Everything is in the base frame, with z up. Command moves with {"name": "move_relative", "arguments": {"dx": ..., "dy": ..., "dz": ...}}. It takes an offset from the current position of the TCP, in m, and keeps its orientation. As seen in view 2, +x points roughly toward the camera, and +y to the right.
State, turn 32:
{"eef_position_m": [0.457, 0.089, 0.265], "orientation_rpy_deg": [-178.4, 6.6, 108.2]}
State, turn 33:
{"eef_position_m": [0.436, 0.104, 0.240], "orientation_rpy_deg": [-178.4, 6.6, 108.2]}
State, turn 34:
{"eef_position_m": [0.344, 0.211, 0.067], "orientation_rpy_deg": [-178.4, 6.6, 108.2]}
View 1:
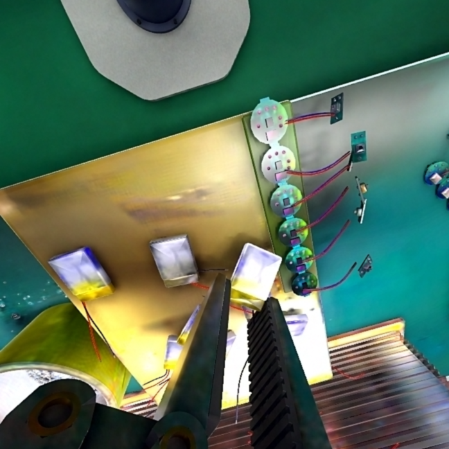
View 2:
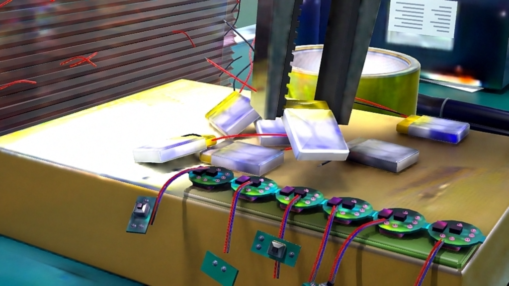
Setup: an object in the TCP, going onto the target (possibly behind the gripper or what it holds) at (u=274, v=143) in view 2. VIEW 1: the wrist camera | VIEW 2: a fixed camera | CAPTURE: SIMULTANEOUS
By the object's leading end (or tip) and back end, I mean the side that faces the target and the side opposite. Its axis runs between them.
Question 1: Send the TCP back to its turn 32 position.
{"name": "move_relative", "arguments": {"dx": 0.113, "dy": -0.122, "dz": 0.198}}
